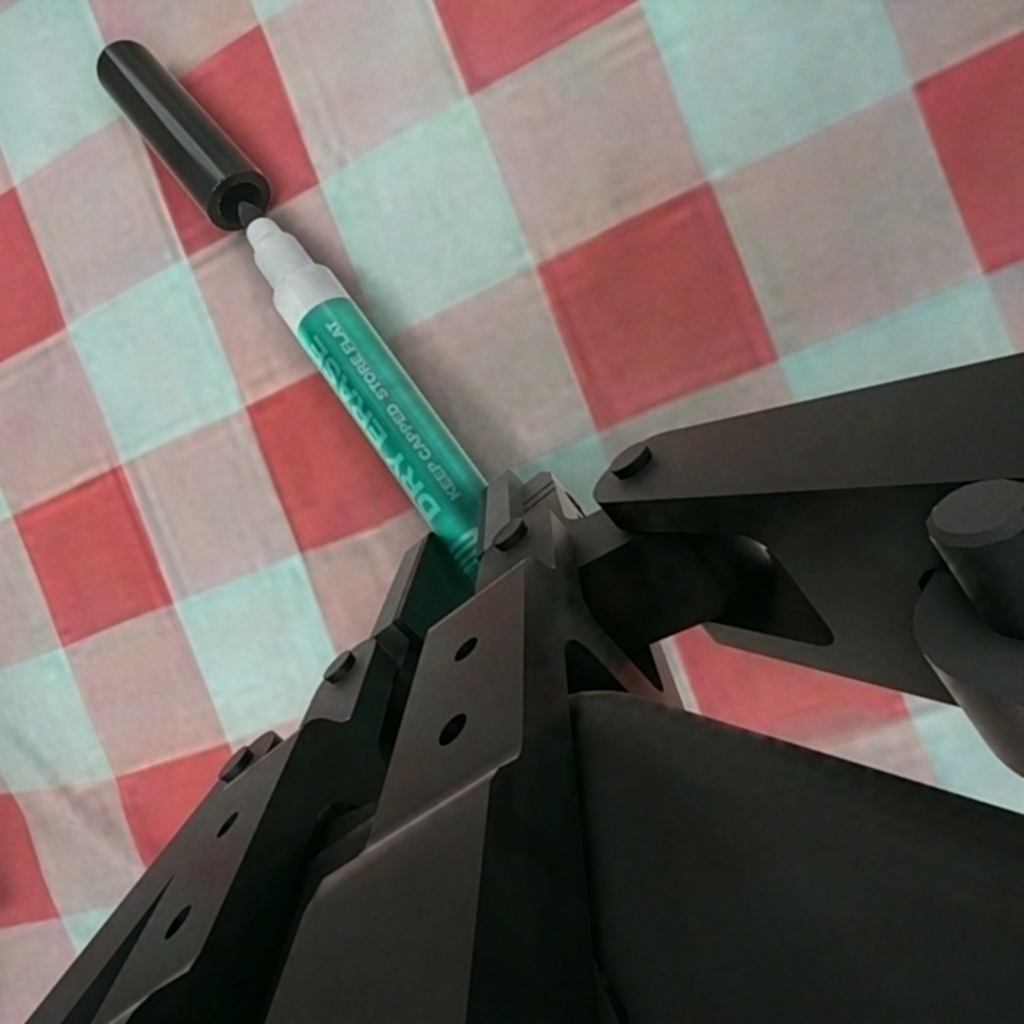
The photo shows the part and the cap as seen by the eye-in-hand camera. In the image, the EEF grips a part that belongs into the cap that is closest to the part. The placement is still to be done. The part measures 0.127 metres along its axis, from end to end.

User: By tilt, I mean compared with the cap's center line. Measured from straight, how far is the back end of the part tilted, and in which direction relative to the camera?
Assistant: 4°, toward the camera

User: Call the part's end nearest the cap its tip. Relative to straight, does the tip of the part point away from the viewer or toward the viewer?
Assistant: away

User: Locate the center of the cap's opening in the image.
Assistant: (241, 203)

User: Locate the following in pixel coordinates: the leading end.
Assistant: (241, 203)

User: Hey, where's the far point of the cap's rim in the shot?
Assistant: (252, 216)

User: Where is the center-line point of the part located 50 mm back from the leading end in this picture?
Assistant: (361, 369)

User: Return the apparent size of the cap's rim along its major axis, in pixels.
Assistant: 47 px

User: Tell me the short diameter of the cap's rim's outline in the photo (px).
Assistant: 36 px

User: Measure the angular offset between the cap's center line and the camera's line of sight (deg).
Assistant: 51°

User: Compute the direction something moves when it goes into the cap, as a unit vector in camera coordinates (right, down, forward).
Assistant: [-0.65, -0.76, 0.07]

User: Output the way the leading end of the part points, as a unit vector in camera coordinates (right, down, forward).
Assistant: [-0.59, -0.80, 0.14]

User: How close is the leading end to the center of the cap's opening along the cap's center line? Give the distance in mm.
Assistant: 1.7 mm
